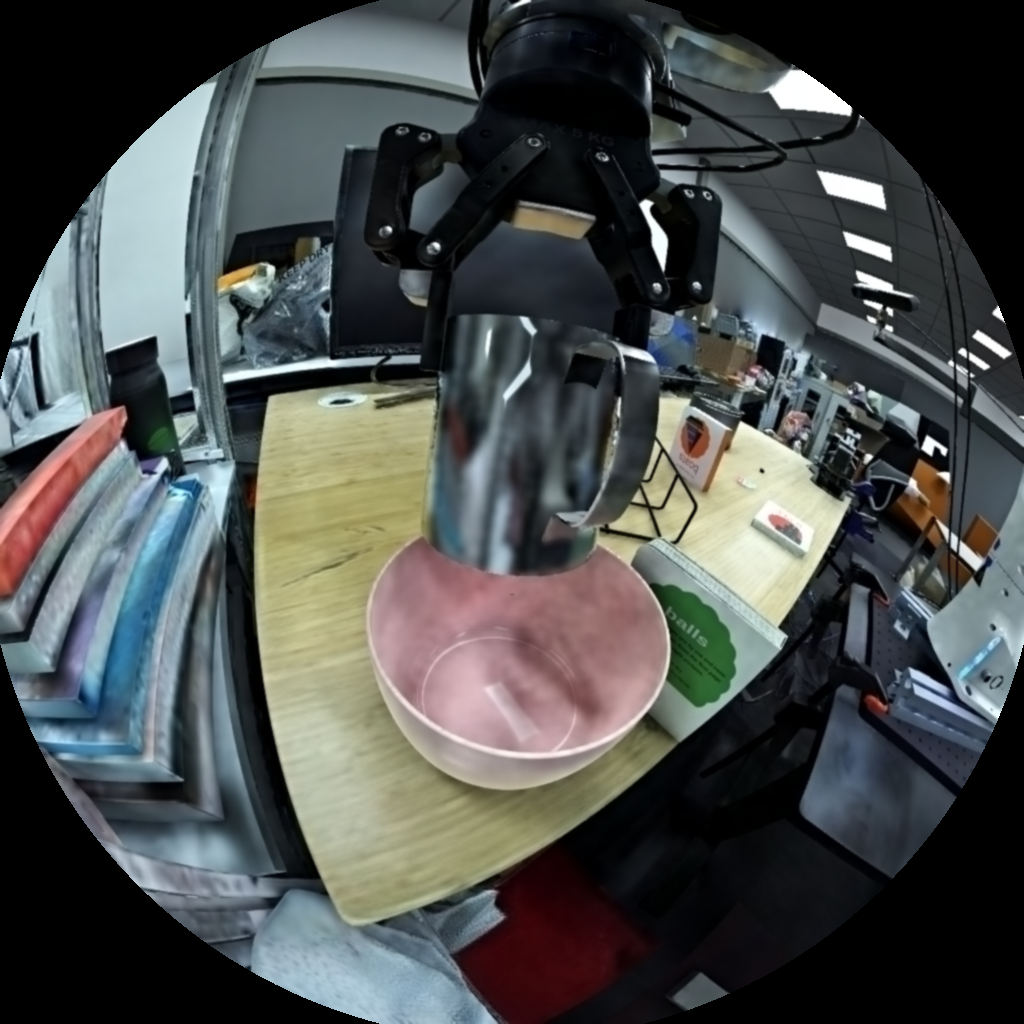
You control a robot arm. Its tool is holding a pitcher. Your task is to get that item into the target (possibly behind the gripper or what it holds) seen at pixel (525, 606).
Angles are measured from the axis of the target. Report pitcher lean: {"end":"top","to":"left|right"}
{"end":"top","to":"left"}

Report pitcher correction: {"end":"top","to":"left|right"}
{"end":"top","to":"right"}

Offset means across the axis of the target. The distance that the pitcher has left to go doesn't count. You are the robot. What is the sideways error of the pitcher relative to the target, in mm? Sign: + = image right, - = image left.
-13.5 mm

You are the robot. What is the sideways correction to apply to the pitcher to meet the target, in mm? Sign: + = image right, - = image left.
+13.5 mm

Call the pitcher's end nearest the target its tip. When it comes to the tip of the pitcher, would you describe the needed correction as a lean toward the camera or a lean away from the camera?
Away

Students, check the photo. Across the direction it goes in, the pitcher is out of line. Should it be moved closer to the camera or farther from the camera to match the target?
Closer
